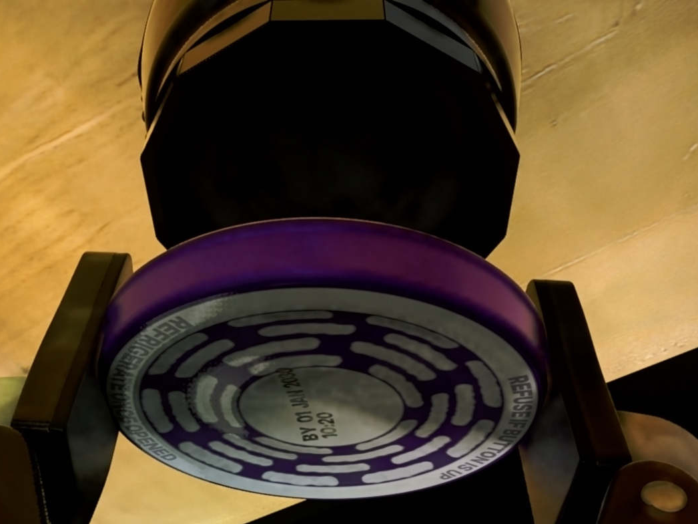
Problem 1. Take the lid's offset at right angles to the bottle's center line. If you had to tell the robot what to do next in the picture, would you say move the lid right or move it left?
I'd say move it right.

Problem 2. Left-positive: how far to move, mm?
-1.1 mm

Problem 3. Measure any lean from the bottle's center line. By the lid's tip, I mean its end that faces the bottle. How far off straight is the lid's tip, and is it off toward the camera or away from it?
11°, toward the camera

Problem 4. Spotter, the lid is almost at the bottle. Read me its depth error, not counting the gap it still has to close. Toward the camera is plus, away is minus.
-15.8 mm

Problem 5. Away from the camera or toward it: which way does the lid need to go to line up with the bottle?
toward
